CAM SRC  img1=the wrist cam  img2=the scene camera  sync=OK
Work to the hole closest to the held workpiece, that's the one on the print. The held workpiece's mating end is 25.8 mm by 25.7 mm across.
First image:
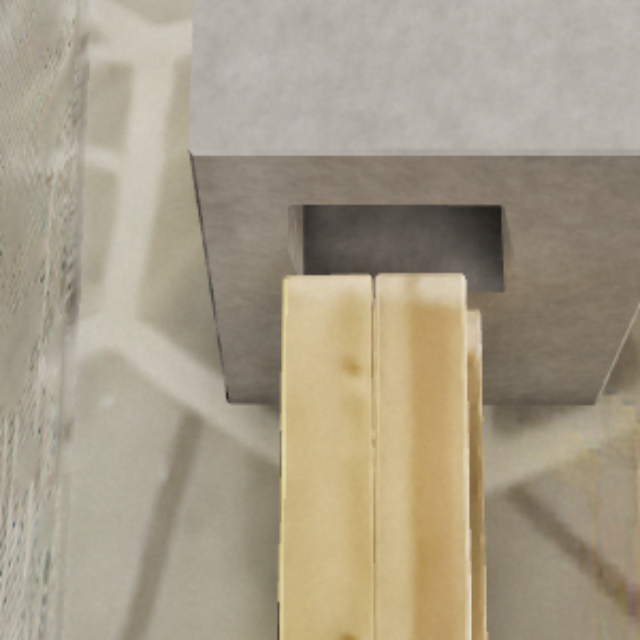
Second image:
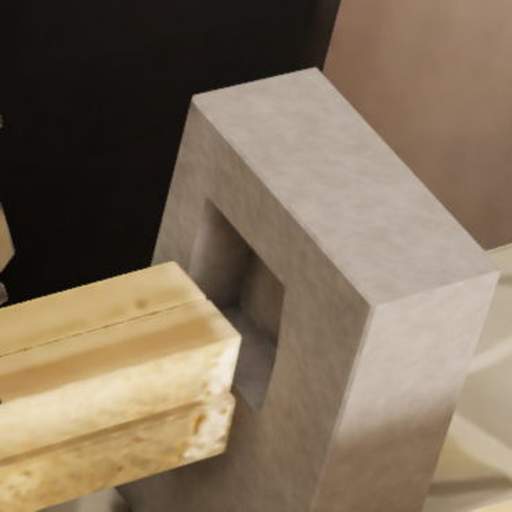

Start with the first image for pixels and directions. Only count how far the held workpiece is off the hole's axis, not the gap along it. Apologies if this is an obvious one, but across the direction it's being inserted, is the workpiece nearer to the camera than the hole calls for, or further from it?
further
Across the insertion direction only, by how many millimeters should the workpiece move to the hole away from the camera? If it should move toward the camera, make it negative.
-12.7 mm
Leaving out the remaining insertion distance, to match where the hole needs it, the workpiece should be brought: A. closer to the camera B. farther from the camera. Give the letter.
A
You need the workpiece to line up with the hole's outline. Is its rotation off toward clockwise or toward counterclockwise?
It's off toward counterclockwise.
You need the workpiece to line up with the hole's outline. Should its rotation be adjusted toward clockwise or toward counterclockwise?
It should be adjusted toward clockwise.
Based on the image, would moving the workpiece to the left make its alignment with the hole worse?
Yes
